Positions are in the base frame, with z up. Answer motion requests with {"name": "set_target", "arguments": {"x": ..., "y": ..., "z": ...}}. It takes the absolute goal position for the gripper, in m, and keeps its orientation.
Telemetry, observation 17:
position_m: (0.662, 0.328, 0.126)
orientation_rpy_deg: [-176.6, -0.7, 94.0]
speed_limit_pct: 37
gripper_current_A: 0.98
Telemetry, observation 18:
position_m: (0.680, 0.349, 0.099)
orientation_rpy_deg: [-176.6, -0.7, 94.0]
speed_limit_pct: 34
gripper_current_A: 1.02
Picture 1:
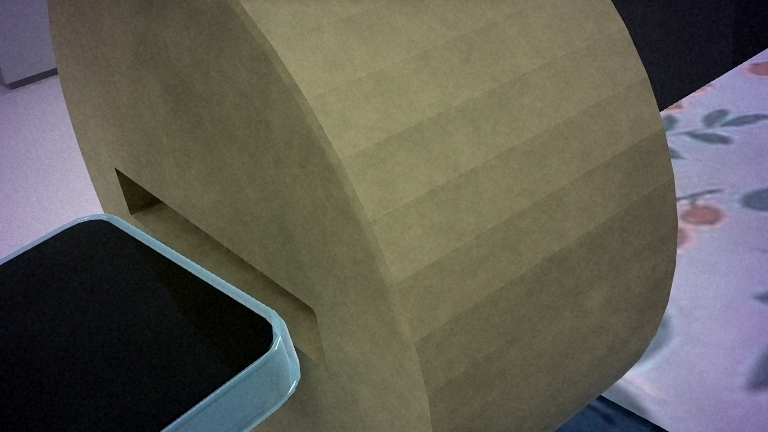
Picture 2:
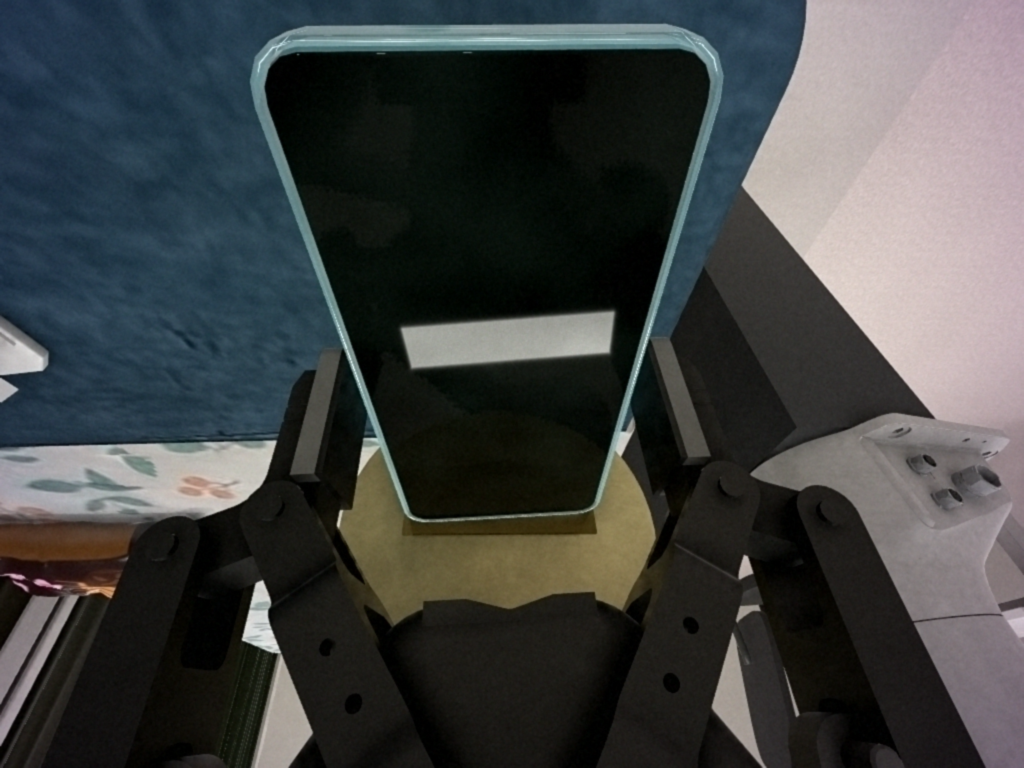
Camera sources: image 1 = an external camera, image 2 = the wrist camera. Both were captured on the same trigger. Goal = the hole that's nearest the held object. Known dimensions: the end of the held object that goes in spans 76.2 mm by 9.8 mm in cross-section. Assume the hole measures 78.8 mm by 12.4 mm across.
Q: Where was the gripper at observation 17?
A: (0.662, 0.328, 0.126)
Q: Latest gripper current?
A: 1.02 A
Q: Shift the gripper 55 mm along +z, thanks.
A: {"name": "set_target", "arguments": {"x": 0.680, "y": 0.349, "z": 0.154}}
